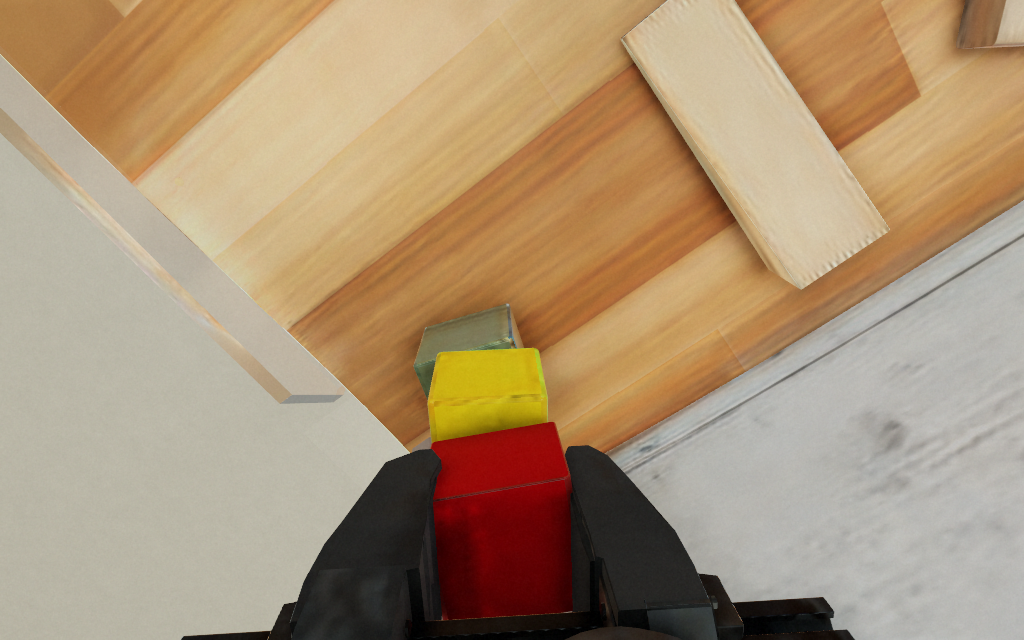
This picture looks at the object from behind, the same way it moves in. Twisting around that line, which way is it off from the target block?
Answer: Counterclockwise.
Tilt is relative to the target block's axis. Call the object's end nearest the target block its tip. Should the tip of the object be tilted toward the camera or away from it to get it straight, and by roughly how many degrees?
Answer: Toward the camera, 10.9°
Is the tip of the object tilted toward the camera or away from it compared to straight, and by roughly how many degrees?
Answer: Away from the camera, 10.9°
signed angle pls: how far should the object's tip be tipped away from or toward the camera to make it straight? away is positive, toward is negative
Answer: -10.9°
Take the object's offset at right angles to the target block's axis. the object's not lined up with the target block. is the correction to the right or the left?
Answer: to the left
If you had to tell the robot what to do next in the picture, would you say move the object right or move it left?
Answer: I'd say move it left.
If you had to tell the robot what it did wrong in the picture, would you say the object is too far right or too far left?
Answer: I'd say it's too far right.
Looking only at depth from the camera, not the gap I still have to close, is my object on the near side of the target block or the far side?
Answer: It's on the far side.
